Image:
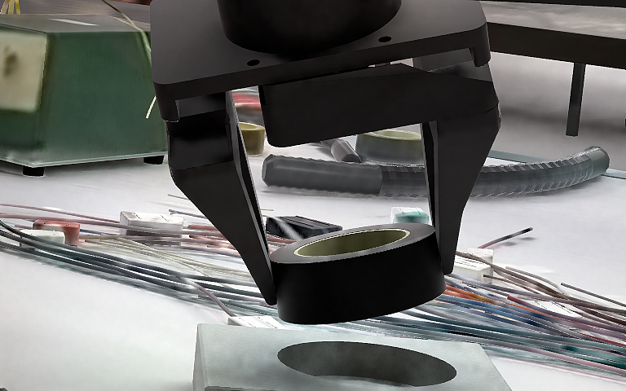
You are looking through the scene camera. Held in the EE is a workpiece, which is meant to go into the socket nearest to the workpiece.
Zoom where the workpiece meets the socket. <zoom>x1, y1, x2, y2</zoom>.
<zoom>180, 11, 560, 391</zoom>
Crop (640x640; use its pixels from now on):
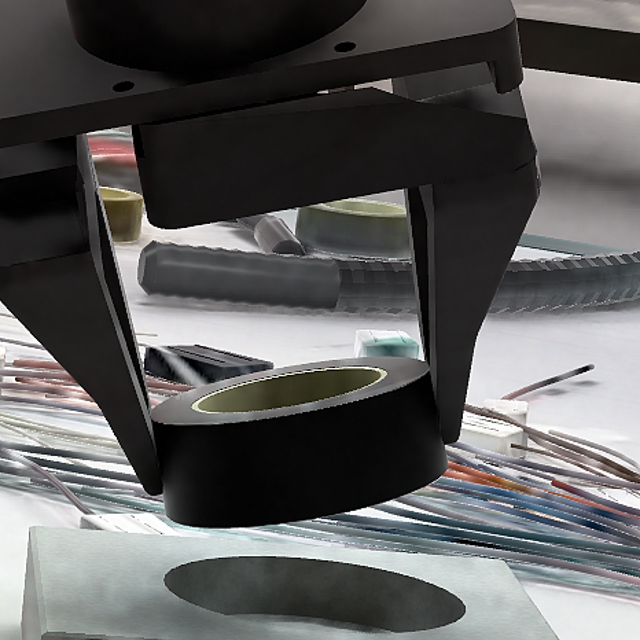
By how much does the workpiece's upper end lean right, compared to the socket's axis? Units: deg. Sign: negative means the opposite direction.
-15
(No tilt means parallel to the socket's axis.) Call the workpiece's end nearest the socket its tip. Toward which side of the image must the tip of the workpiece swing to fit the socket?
Left
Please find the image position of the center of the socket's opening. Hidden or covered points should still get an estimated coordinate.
[314, 593]
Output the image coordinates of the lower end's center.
[307, 491]
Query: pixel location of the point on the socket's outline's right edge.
[466, 608]
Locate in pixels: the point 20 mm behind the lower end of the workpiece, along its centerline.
[290, 394]
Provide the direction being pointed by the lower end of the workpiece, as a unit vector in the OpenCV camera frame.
[0.17, 0.97, 0.14]
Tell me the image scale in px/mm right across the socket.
5.0
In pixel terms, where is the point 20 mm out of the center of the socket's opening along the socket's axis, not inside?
[324, 496]
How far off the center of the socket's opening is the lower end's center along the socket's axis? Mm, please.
20.7 mm
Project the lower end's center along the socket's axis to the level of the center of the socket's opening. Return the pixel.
[297, 591]
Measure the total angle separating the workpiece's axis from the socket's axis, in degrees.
15°
